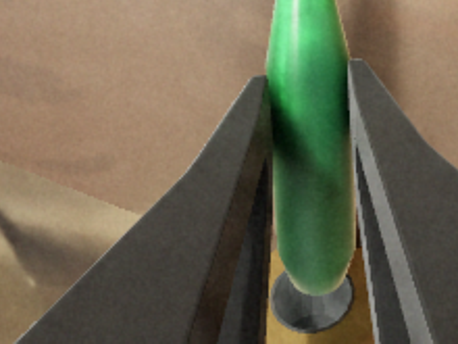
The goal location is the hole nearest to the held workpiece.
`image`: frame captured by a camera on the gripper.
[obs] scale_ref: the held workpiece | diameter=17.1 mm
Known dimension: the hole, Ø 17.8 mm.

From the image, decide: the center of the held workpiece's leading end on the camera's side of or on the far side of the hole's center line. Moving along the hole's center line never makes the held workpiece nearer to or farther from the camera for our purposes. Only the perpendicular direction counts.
camera's side

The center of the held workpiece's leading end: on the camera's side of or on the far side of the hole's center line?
camera's side
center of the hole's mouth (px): (312, 293)
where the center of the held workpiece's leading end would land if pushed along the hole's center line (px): (319, 302)
